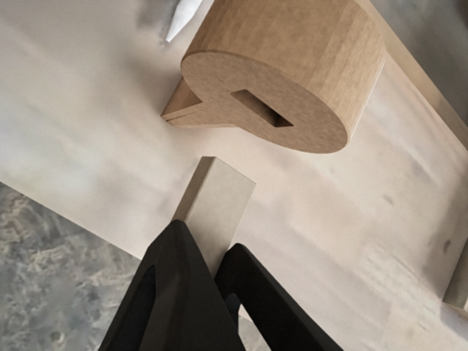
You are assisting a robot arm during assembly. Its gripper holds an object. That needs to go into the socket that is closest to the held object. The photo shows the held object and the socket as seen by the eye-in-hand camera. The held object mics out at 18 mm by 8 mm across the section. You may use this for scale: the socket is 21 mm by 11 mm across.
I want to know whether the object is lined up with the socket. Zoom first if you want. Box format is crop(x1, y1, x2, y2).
crop(130, 10, 370, 250)
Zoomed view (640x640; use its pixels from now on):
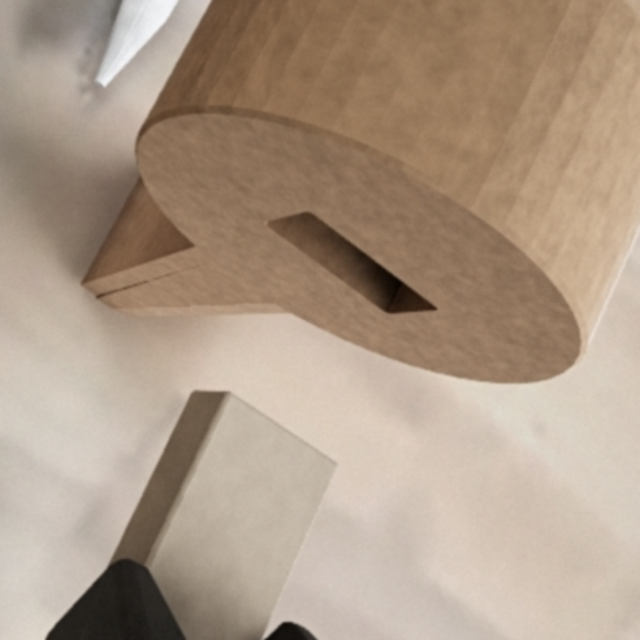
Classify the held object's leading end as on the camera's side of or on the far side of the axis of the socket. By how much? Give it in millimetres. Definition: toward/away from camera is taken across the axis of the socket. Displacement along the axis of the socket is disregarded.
Far side, 0.3 mm
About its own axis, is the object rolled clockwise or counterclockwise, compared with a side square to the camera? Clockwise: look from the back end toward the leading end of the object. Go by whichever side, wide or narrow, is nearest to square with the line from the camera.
Clockwise
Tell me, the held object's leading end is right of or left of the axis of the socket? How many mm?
Left, 0.4 mm
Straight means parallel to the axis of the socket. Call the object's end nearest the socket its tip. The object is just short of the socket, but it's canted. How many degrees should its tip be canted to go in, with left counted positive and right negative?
-1.7°
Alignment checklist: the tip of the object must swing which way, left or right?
right
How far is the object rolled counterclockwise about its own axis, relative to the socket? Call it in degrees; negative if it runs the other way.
-5.7
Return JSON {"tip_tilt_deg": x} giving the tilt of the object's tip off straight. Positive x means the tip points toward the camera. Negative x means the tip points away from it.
{"tip_tilt_deg": -2.8}
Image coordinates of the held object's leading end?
(267,426)
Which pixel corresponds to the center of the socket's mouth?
(351,266)
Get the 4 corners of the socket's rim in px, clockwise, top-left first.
(262,222), (309,210), (439,309), (387,314)
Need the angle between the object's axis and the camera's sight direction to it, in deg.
76.1°
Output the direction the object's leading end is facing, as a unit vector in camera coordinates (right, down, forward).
[0.40, -0.89, 0.23]
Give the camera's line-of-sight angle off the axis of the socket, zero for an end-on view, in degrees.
69.6°
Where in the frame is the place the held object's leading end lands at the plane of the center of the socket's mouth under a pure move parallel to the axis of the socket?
(347,265)
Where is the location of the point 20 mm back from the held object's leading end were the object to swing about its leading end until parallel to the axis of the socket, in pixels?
(189,582)
